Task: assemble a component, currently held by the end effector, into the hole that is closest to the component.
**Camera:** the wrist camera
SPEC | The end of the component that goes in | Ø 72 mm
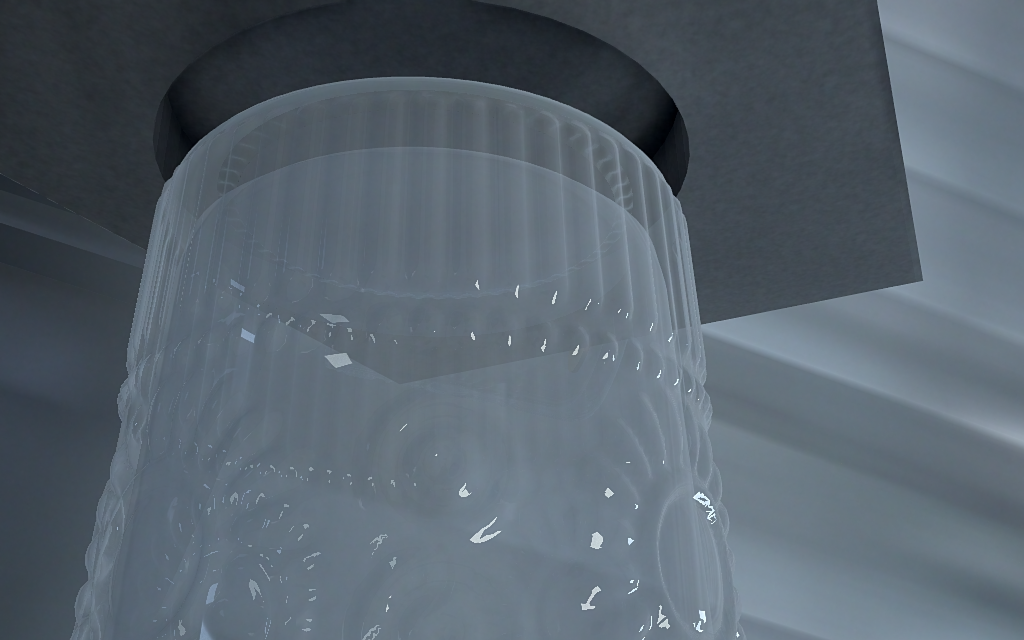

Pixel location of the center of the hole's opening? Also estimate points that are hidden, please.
(428, 183)
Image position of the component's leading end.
(429, 215)
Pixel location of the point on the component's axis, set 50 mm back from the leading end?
(419, 575)
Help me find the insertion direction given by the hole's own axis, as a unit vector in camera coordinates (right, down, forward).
[-0.03, -0.92, 0.40]
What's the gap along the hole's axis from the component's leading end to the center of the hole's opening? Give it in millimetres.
3.4 mm
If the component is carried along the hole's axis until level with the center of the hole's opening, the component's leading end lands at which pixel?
(429, 194)
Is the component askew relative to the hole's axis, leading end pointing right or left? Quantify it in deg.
Right, 1°
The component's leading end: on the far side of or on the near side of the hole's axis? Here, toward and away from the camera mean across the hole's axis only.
Far side
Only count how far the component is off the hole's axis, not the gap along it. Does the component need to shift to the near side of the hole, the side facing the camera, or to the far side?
near
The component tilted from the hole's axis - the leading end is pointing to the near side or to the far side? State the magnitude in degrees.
Near side, 1°
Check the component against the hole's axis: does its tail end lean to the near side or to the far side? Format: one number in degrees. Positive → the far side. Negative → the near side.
1
